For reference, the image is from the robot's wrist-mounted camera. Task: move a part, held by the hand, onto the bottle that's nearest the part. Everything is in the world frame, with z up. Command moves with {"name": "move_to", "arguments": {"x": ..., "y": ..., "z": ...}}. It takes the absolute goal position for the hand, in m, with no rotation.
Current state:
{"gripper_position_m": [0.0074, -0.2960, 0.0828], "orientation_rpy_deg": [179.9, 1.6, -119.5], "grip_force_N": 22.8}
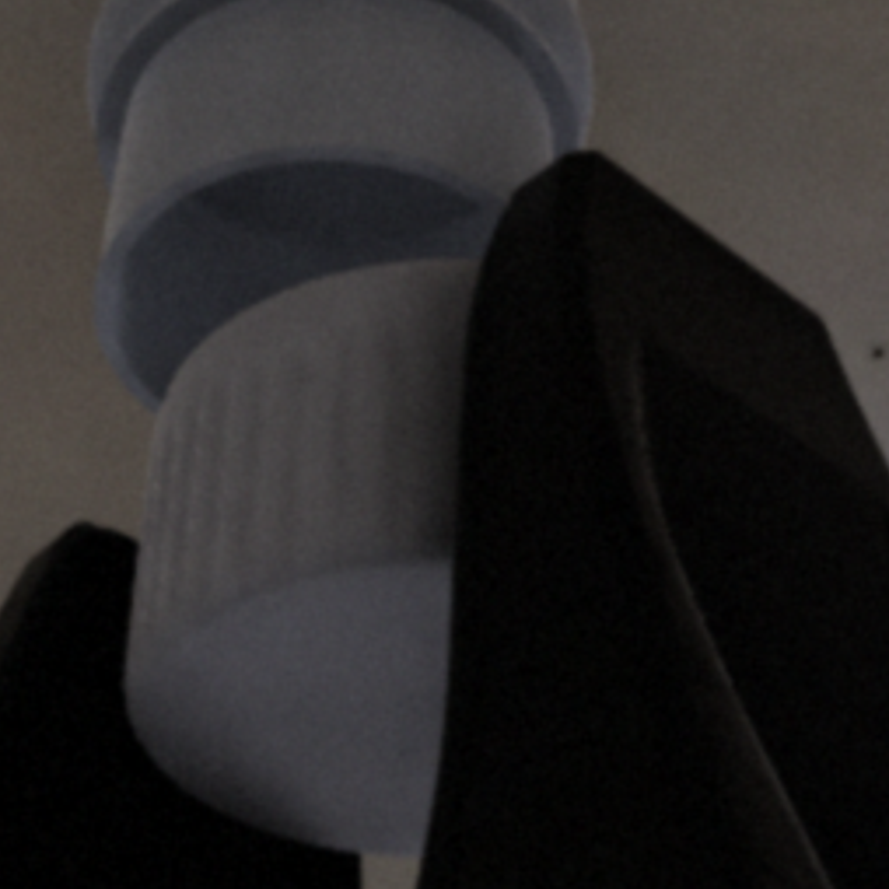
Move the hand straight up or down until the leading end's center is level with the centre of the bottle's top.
{"name": "move_to", "arguments": {"x": 0.0074, "y": -0.2960, "z": 0.0723}}
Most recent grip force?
22.8 N
